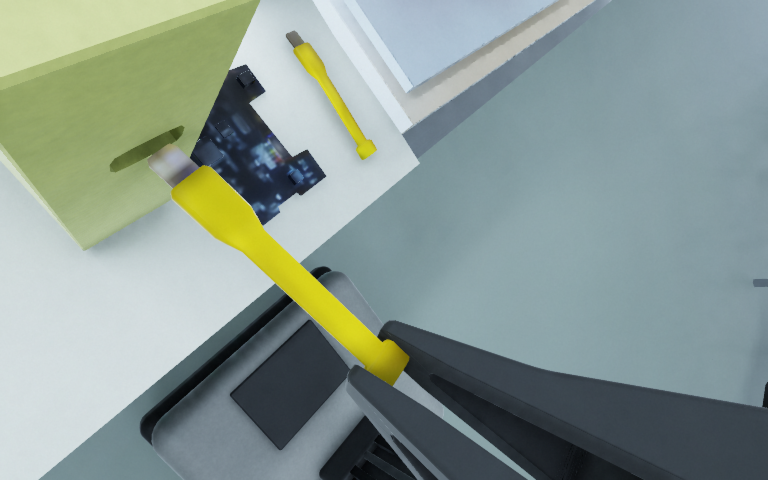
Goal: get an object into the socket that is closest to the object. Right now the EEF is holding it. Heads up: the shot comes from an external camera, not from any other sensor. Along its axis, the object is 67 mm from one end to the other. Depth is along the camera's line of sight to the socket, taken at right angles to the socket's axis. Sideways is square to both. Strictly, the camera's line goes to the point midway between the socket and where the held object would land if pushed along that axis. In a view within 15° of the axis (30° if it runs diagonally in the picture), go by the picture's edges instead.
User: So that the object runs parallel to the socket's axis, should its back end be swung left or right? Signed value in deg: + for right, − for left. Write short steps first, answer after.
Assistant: Leading end at (158, 152)
50 mm back along its center line: (343, 325)
If it were straight, that would be at (315, 347)
The difference has a component of 34.6 px right
At about 4.75 px/mm, that's 34.6 / 4.75 = 7.3 mm
Its back end leans asin(7.3 / 50) = 8° that way, so its leading end points left
Answer: -8
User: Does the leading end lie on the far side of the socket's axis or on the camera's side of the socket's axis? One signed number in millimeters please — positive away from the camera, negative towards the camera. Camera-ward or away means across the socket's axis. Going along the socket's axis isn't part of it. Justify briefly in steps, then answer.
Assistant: Leading end at (158, 152), socket at (148, 148)
Gap along the axis ≈ 2.1 mm
Pushed straight in, it lands at (150, 142)
Its miss has a component of 4.5 px towards the camera
Scale that way ≈ 1.38 px/mm
Offset = 4.5 / 1.38 = 3.3 mm
Answer: -3.3
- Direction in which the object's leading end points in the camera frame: [-0.68, -0.70, -0.21]
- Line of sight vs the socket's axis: 77 degrees
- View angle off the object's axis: 74 degrees
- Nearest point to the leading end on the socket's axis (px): (155, 158)
